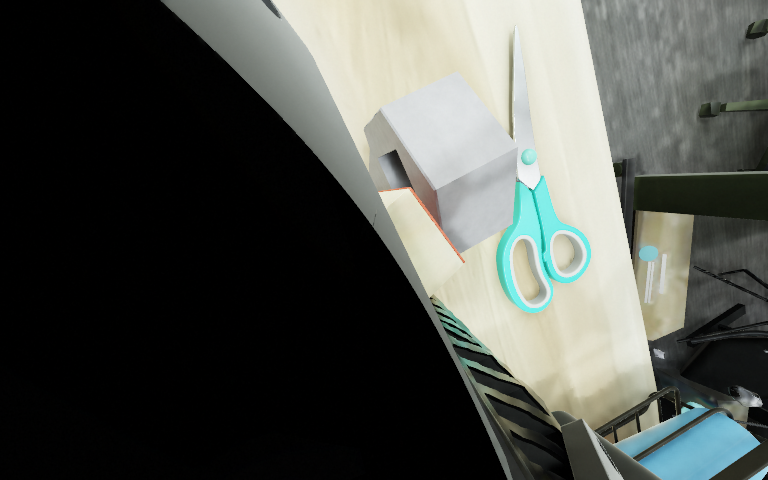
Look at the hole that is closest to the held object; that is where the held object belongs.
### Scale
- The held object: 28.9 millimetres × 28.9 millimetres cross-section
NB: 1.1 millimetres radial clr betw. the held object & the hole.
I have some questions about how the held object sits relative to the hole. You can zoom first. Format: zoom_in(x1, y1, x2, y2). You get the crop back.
zoom_in(310, 110, 610, 410)
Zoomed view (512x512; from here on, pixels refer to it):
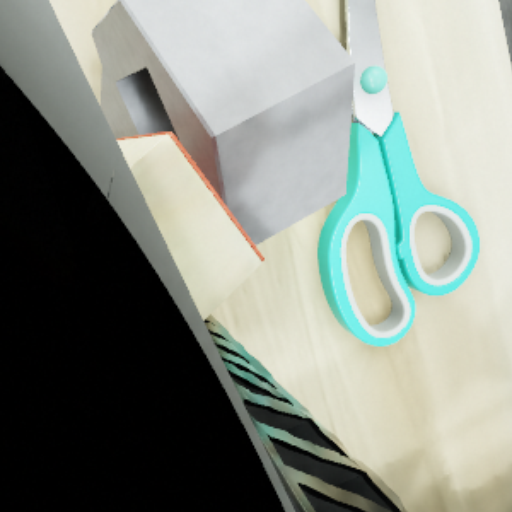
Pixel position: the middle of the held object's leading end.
[184, 193]
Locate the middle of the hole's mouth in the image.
[156, 136]
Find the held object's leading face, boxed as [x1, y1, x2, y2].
[117, 130, 266, 260]
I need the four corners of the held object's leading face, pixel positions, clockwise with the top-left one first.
[117, 138], [171, 130], [266, 260], [193, 236]
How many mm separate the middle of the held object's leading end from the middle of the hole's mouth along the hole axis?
6.2 mm
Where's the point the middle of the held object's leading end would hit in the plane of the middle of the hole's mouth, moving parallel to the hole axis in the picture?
[211, 178]
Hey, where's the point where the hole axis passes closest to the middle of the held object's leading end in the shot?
[133, 148]
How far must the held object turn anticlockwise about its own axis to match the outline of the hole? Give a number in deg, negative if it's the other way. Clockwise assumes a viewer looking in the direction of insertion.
0.4
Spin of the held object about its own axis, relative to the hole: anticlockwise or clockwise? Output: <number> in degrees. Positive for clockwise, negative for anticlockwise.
0.4
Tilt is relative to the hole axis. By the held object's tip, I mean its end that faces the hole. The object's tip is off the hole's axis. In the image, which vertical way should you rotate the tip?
Down
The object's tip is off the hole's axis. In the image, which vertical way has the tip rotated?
Up
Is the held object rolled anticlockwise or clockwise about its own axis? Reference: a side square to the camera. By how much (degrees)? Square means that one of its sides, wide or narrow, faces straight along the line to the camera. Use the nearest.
19.5° clockwise
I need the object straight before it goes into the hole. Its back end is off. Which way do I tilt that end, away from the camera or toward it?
Away from the camera.
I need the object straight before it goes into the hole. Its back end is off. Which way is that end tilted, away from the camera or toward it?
Toward the camera.
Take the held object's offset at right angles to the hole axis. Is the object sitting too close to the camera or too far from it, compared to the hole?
Too close
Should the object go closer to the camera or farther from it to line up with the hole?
Farther
